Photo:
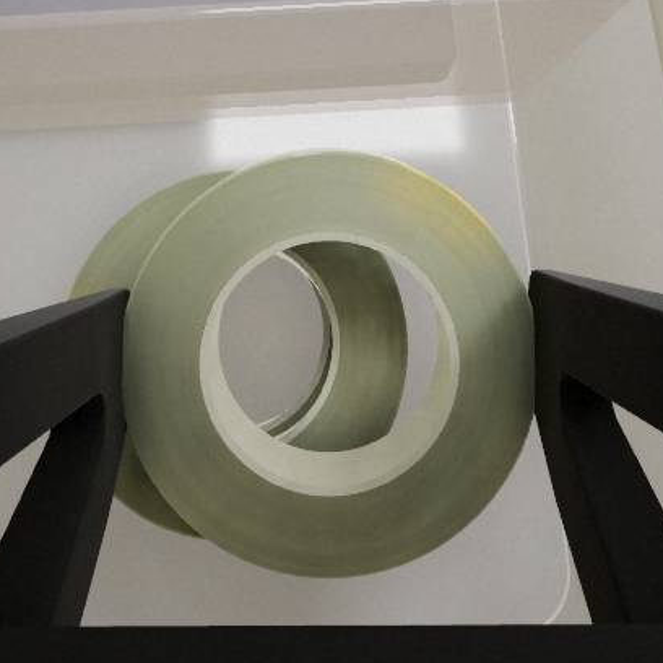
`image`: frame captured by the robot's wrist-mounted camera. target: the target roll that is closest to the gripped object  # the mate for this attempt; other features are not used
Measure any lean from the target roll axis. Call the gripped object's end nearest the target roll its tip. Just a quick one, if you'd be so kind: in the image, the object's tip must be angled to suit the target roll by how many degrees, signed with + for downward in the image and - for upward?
+16°

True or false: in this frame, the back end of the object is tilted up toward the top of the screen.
False

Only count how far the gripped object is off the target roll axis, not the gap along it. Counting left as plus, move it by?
14.4 mm
